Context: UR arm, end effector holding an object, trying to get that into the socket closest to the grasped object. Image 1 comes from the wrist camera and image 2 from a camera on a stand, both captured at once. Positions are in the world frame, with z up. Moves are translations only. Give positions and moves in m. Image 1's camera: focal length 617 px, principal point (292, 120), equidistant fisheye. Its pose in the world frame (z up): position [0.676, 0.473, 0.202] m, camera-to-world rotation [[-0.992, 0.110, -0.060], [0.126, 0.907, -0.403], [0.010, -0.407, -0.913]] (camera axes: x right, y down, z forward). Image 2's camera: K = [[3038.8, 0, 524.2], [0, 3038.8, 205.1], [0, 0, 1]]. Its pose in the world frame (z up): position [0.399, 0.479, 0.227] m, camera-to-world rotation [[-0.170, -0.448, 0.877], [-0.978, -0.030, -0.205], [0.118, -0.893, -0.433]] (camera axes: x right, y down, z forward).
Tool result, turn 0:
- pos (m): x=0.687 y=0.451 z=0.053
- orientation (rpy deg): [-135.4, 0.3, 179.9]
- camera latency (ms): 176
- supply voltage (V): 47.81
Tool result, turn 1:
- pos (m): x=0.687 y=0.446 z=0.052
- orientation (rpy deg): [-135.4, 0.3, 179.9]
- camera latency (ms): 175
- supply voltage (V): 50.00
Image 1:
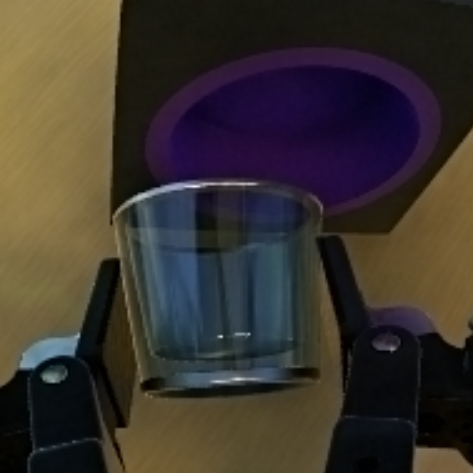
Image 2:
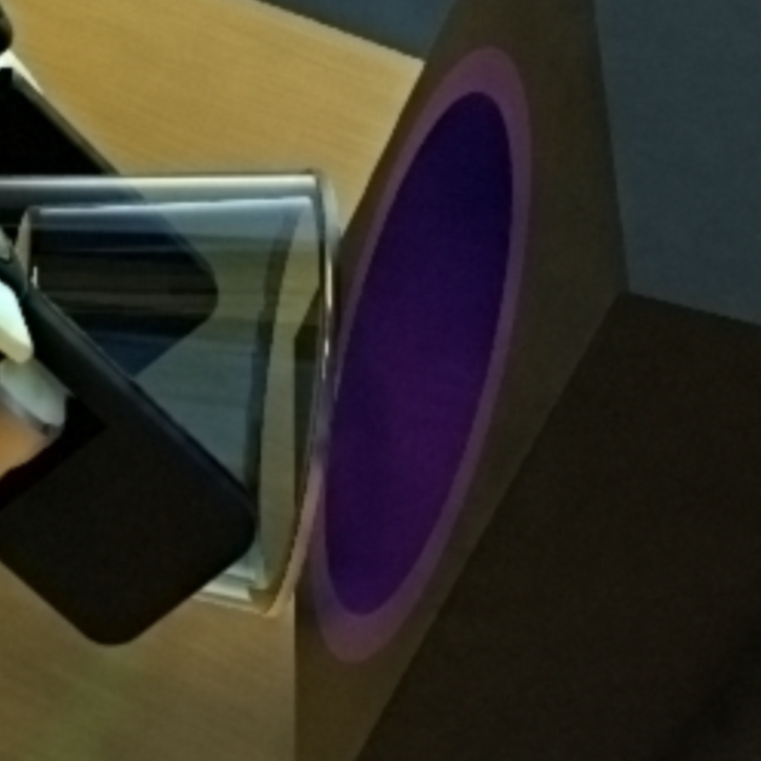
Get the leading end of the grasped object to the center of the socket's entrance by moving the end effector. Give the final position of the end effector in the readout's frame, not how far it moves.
x=0.668 y=0.437 z=0.068
